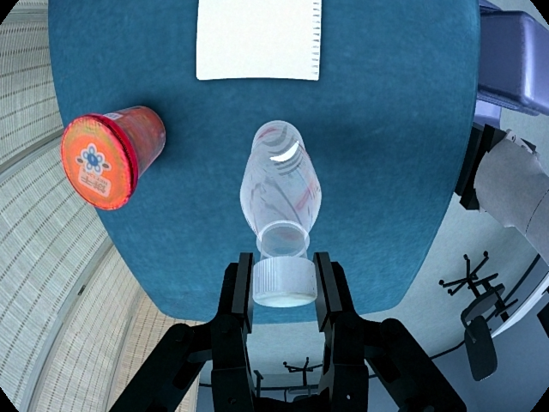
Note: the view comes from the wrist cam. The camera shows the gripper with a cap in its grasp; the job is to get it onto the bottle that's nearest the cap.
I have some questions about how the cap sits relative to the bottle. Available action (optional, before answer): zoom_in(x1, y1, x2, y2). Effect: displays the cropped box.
zoom_in(230, 190, 350, 310)
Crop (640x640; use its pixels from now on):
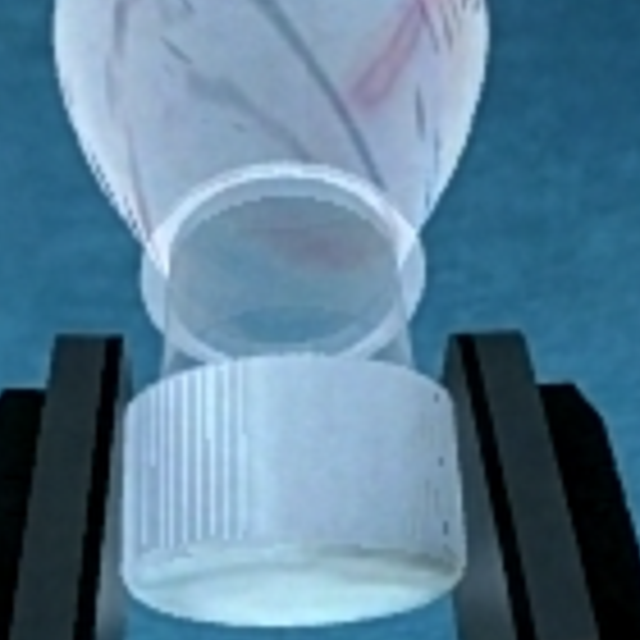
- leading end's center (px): (289, 420)
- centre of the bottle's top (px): (283, 286)
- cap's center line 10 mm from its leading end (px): (292, 515)
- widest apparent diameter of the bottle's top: 286 px
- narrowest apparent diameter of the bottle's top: 207 px
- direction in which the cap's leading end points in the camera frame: [-0.01, -0.79, 0.61]
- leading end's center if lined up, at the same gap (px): (289, 422)
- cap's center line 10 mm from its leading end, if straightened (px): (293, 500)
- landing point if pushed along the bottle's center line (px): (282, 285)
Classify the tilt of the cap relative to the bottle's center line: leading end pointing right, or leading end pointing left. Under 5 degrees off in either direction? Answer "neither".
neither
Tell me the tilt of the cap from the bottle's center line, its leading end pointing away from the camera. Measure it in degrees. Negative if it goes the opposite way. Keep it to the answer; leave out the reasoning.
-19
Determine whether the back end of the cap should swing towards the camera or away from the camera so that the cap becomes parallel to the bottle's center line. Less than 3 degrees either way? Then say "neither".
towards
